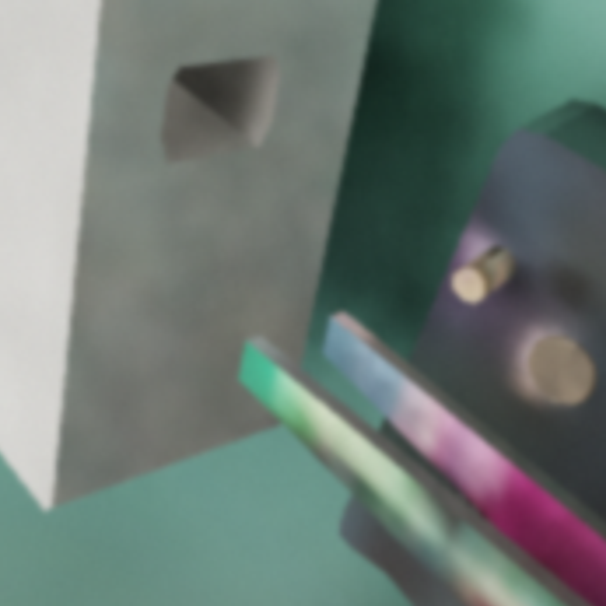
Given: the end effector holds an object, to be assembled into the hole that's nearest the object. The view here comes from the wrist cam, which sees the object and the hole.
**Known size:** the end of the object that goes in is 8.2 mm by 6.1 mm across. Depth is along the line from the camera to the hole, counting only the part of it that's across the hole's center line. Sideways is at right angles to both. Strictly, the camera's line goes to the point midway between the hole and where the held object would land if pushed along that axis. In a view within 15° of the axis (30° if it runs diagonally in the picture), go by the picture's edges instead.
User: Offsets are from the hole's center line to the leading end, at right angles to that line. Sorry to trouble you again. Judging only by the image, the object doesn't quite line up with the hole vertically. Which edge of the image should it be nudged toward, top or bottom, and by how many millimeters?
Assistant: Top, 9.3 mm
